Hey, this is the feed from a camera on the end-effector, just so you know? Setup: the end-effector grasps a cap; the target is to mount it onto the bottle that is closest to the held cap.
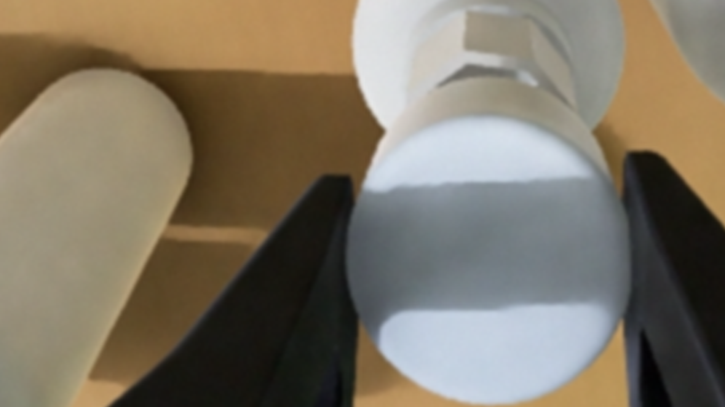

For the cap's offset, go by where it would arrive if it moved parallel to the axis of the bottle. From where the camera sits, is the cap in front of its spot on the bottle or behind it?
behind

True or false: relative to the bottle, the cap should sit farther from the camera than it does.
False

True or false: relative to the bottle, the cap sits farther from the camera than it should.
True

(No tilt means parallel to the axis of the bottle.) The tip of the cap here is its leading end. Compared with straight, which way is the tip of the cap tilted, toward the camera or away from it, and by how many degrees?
Away from the camera, 13.1°
